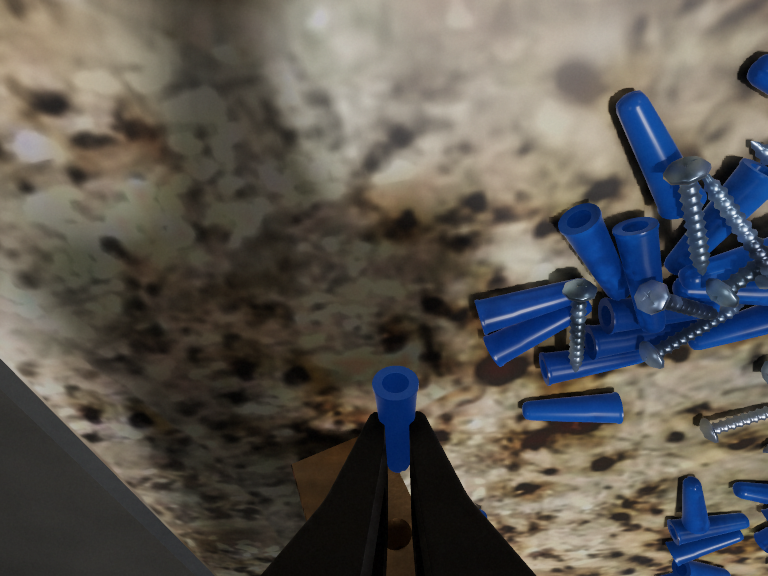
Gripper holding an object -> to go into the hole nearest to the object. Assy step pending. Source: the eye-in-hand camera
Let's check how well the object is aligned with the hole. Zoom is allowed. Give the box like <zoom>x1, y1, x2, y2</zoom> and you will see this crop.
<zoom>270, 300, 540, 570</zoom>
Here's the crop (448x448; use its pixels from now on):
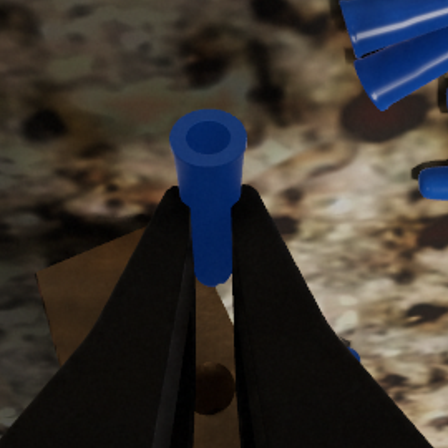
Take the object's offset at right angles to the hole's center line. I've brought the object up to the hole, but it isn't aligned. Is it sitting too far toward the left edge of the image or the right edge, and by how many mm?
The right edge, 4.2 mm
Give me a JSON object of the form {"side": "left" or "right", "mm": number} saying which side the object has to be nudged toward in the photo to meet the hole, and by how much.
{"side": "left", "mm": 4.2}
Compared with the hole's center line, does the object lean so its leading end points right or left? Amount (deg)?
Left, 5°
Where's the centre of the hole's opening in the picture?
(209, 387)
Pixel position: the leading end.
(213, 274)
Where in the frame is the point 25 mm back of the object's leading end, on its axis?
(208, 153)
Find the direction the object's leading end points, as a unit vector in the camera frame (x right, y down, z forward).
[0.04, 0.80, 0.59]
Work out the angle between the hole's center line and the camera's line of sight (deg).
26°
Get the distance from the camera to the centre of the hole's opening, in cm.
15.0 cm
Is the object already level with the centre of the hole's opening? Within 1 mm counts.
No
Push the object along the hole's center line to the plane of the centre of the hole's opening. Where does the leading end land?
(234, 385)
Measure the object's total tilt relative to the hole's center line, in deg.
5°
